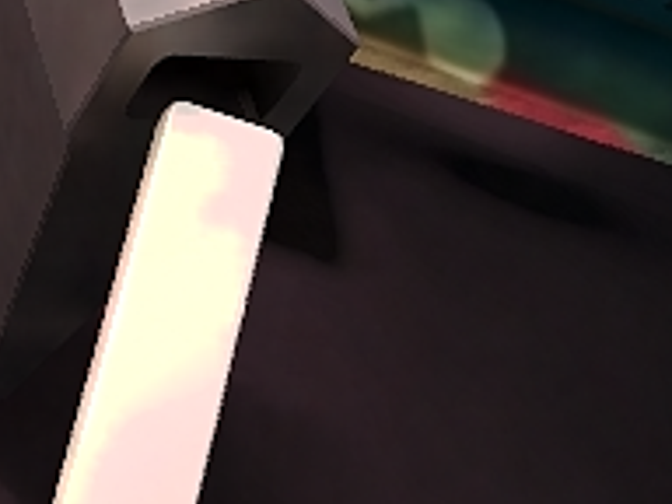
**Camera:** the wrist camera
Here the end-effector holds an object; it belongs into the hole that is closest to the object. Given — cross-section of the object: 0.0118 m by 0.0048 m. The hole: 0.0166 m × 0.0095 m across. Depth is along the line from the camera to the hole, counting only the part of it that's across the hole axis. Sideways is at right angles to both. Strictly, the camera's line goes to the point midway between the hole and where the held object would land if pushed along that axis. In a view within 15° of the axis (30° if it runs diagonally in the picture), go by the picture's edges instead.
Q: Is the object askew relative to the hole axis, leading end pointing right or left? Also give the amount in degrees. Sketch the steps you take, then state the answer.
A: Leading end at (223, 125)
30 mm back along its center line: (150, 405)
If it were straight, that would be at (322, 396)
The difference has a component of 164.4 px left
At about 11.43 px/mm, that's 164.4 / 11.43 = 14.4 mm
Its rear end leans asin(14.4 / 30) = 29° that way, so its leading end points right
Answer: 29 deg right
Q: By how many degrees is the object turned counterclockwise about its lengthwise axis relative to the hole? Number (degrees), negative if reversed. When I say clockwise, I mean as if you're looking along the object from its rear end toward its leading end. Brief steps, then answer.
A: Across its leading end, its midline runs from (164, 105) to (281, 144)
Matched to the hole, that would run from (169, 100) to (276, 149)
So it's rolled about 11° counterclockwise
Answer: 11
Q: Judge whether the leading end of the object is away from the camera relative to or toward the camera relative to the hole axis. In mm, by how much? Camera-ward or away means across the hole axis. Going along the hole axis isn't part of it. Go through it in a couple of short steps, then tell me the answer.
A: Leading end at (223, 125), hole at (212, 90)
Gap along the axis ≈ 4.3 mm
Pushed straight in, it lands at (210, 89)
Its miss has a component of 2.3 px toward the camera
Scale that way ≈ 5.77 px/mm
Offset = 2.3 / 5.77 = 0.4 mm
Answer: 0.4 mm toward
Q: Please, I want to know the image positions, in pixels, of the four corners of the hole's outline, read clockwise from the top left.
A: (160, 53), (309, 62), (260, 124), (117, 119)
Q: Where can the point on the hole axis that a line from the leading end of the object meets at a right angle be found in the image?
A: (225, 126)
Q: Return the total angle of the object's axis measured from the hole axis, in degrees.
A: 29
